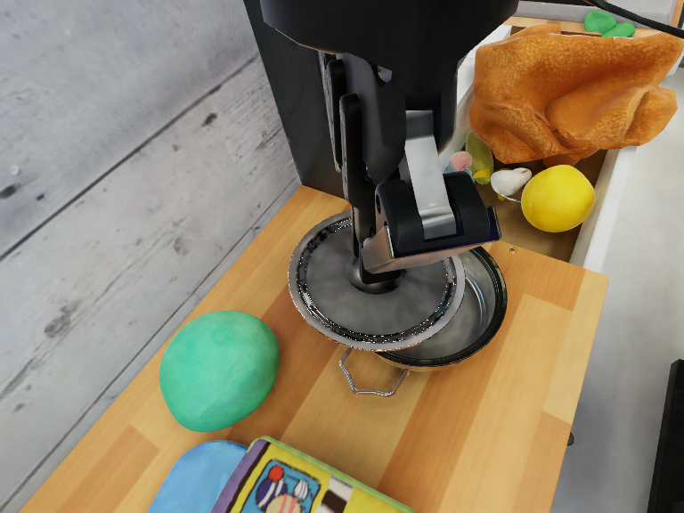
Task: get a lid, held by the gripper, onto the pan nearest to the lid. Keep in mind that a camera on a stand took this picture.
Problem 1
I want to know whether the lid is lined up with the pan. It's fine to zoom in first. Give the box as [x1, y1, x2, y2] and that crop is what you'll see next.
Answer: [170, 70, 580, 480]
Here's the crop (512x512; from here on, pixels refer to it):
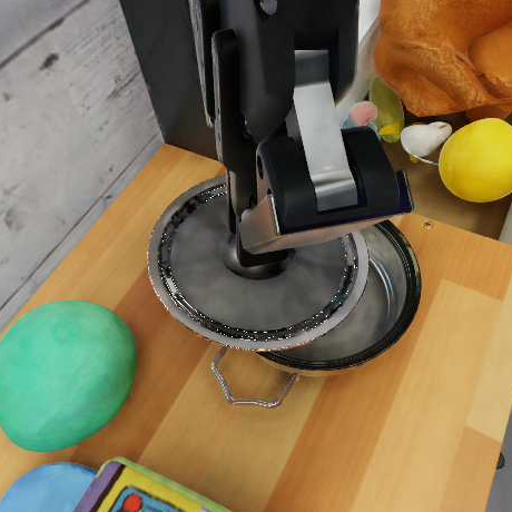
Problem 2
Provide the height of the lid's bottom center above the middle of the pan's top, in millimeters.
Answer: 20 mm
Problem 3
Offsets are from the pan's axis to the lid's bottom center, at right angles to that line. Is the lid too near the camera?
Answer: Yes
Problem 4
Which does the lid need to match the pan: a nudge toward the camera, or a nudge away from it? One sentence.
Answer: It needs a nudge away from the camera.
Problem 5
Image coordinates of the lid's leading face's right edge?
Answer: [352, 255]
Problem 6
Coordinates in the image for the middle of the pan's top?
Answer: [312, 270]
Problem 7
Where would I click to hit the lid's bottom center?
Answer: [256, 253]
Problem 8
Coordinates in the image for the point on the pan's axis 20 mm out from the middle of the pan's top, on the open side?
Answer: [313, 247]
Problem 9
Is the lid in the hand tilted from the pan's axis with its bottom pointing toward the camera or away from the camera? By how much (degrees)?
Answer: toward, 3 deg
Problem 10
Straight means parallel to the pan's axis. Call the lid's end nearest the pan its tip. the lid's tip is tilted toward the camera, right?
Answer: yes
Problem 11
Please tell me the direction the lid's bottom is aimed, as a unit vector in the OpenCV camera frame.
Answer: [0.03, 0.62, 0.78]
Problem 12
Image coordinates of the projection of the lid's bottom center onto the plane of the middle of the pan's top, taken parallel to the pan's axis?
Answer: [259, 274]
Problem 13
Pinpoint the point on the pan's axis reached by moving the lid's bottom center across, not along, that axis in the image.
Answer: [313, 248]
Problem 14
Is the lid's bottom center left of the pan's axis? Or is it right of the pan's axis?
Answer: left
